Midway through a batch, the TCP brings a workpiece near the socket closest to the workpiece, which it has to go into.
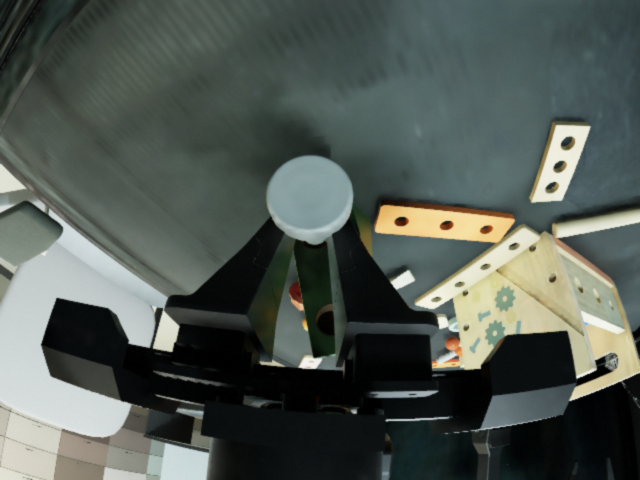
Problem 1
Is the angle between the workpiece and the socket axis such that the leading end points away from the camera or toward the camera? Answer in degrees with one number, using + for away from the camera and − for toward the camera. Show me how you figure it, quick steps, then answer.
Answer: If it were straight, the workpiece would be seen about 23° from end-on
It's seen about 16° from end-on
Its tail end leans 23 - 16 = 7° toward the camera, so its leading end points away from the camera
So: 7
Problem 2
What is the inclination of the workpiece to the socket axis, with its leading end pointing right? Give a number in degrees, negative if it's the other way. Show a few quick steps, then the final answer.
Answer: Leading end at (314, 232)
50 mm back along its center line: (309, 195)
If it were straight, that would be at (312, 181)
The difference has a component of 3.7 px left
At about 2.6 px/mm, that's 3.7 / 2.6 = 1.4 mm
Its tail end leans asin(1.4 / 50) = 2° that way, so its leading end points right
So: 2
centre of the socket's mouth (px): (314, 234)
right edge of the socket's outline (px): (329, 233)
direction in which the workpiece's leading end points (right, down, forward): [0.03, 0.26, 0.97]
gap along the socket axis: 2.6 mm
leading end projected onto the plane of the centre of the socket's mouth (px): (315, 234)
